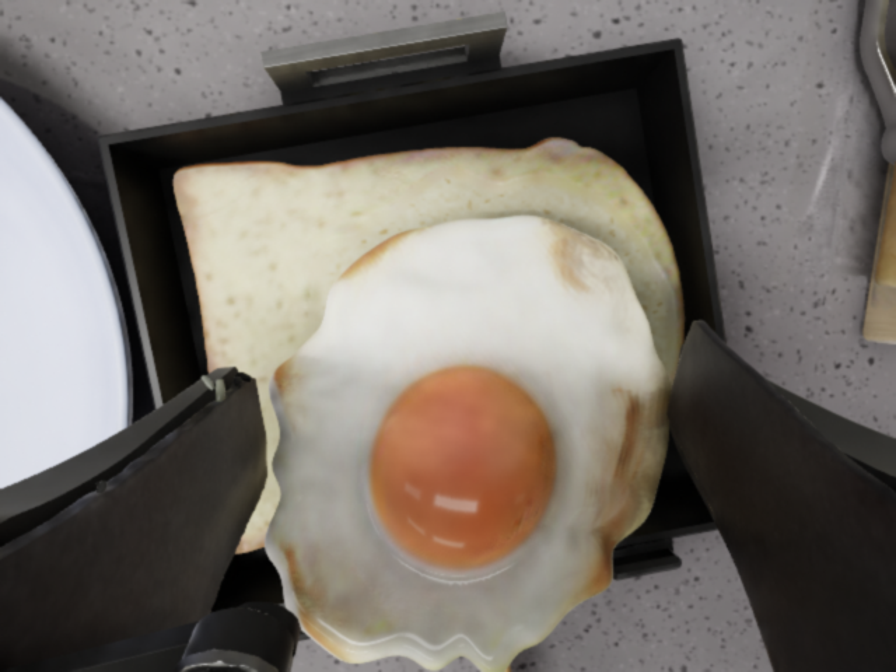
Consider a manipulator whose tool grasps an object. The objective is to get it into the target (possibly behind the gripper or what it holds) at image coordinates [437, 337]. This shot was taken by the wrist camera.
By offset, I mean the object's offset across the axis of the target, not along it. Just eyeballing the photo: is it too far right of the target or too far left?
It's too far right.
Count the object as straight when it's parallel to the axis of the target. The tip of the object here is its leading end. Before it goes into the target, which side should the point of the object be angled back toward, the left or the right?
It should be angled back toward the left.
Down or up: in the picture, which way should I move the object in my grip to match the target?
up
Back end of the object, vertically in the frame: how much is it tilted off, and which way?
18°, up
